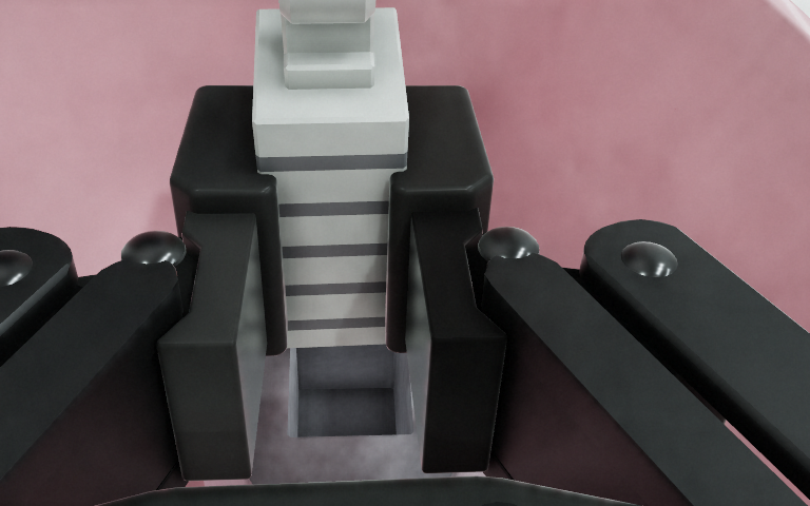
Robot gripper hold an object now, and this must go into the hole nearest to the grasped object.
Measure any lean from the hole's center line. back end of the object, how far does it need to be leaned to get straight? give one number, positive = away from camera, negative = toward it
+4°

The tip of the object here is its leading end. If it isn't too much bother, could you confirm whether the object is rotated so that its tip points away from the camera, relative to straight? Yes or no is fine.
Yes

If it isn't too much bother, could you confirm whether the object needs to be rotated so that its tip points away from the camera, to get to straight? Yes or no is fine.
No

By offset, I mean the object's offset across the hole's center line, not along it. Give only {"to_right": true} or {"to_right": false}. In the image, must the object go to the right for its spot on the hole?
{"to_right": true}

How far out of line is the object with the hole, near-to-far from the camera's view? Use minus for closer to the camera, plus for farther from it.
+2 mm

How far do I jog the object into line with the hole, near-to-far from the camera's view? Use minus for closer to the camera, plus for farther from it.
-2 mm

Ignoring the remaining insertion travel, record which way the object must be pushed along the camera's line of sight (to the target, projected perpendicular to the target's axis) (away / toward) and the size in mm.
Toward, 2 mm
